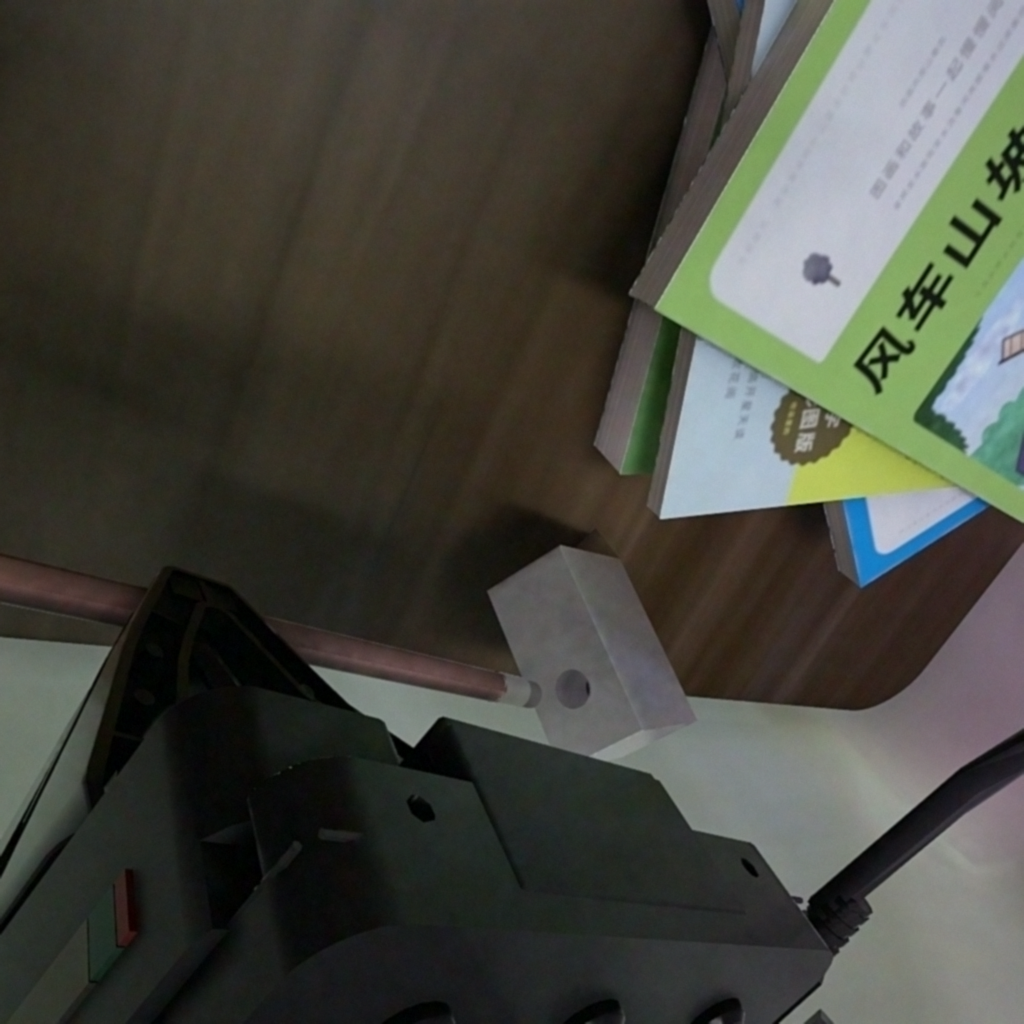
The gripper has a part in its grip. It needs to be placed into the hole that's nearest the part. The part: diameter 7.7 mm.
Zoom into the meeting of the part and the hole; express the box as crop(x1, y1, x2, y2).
crop(430, 590, 660, 820)
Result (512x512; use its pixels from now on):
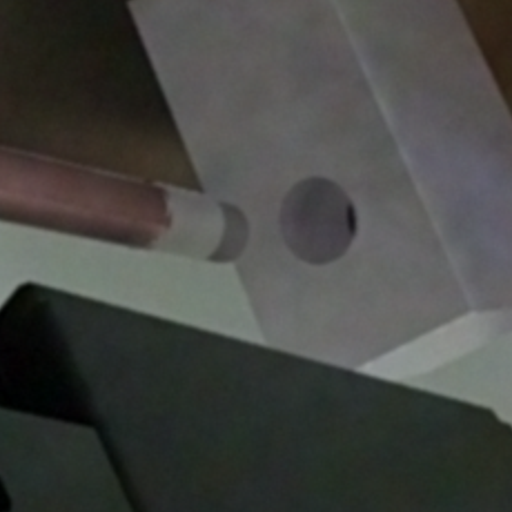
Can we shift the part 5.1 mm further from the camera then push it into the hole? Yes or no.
No. Tilt the part's back end 10° toward the bottom of the picture and 8° nearer to the camera, pivoting on its leading end. Then make that move, and push it straight in.
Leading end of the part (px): (230,234)
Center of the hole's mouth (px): (317,220)
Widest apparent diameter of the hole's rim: 89 px
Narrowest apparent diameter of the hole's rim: 77 px
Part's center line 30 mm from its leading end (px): (52,195)
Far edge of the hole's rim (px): (279,223)
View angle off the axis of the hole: 28°
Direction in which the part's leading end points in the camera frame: [0.64, 0.29, 0.71]
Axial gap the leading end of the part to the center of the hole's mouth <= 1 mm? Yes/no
No
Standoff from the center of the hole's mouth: 31.6 mm
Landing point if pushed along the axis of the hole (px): (352,225)
